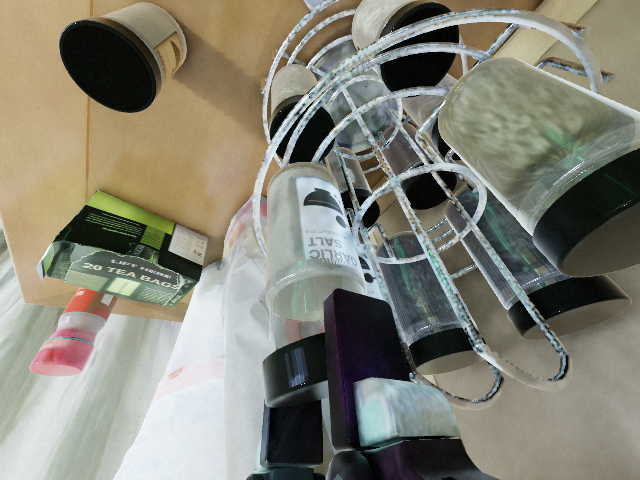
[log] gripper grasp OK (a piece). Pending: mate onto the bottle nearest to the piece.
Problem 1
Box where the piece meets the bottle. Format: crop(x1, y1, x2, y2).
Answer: crop(250, 230, 440, 420)
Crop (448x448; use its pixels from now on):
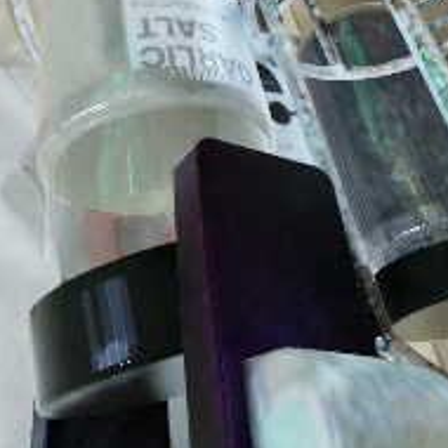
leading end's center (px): [175, 286]
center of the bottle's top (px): [158, 168]
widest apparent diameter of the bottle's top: 241 px
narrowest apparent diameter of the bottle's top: 118 px
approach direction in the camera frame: [-0.12, -0.74, 0.67]
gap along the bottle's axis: 20.5 mm
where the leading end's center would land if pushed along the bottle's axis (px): [159, 168]
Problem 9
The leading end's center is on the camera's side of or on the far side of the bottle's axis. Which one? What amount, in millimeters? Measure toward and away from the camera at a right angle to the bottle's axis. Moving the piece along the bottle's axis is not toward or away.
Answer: 0.1 mm to the camera's side
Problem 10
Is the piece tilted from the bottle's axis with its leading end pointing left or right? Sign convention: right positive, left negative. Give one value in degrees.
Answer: -6.0
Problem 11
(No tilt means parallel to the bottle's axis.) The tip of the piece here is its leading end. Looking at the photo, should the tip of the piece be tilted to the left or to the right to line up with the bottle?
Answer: To the right.
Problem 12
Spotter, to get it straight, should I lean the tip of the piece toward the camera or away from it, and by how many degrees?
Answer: Away from the camera, 5.0°
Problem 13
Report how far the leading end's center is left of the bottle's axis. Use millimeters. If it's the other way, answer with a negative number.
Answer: -0.2
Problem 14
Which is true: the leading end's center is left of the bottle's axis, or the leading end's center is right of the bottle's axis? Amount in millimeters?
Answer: 0.2 mm right
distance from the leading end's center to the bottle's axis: 0.2 mm
